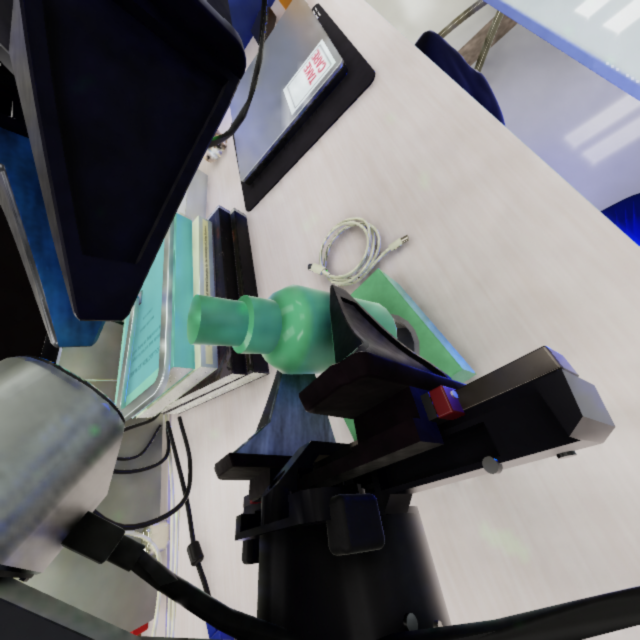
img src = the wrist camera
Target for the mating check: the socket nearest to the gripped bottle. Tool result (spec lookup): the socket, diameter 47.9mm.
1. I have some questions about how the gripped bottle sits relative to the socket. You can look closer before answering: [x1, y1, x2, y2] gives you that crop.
[90, 100, 470, 480]
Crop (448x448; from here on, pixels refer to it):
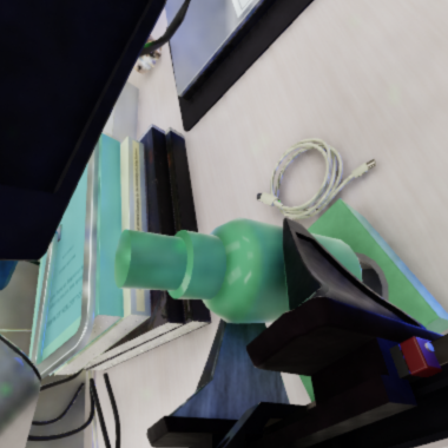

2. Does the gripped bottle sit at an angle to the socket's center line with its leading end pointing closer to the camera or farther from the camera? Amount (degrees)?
9° closer

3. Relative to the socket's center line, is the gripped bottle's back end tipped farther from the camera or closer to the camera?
Farther

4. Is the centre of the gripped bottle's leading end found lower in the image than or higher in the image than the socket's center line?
Higher

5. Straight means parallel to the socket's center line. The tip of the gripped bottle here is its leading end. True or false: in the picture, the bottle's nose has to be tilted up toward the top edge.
False

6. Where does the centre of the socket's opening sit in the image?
[345, 293]

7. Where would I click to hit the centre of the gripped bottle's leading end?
[329, 279]

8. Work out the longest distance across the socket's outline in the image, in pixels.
76

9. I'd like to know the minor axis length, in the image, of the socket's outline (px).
69

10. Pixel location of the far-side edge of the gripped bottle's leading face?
[301, 269]

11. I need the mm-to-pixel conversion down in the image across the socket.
1.6

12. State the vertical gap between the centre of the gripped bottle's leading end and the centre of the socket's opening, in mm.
25

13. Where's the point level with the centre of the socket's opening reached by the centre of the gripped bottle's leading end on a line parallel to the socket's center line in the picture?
[348, 286]

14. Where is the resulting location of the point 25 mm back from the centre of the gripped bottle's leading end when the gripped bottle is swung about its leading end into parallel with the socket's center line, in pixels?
[304, 270]
